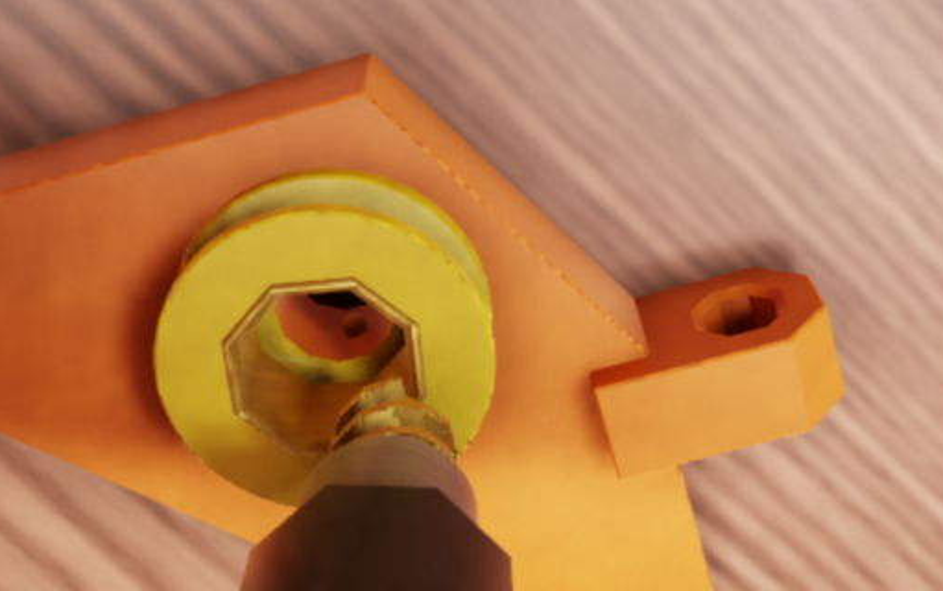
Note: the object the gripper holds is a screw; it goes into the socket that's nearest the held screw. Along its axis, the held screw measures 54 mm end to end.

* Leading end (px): (395, 429)
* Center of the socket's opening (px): (324, 371)
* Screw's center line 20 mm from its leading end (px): (385, 543)
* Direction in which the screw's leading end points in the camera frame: [-0.01, -0.28, 0.96]
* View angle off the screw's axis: 28°
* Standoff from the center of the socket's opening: 0.2 cm
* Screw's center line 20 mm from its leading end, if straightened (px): (388, 558)
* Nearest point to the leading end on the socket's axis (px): (322, 381)
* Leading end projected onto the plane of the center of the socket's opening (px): (396, 418)
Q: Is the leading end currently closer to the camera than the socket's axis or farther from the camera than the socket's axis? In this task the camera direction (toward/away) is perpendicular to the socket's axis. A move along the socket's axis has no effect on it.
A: Farther
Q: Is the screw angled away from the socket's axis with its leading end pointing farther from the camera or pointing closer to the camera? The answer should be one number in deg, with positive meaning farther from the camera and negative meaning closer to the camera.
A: 4
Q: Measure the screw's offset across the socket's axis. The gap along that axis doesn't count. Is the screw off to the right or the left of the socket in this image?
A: The right
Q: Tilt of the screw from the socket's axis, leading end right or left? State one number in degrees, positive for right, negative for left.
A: 1
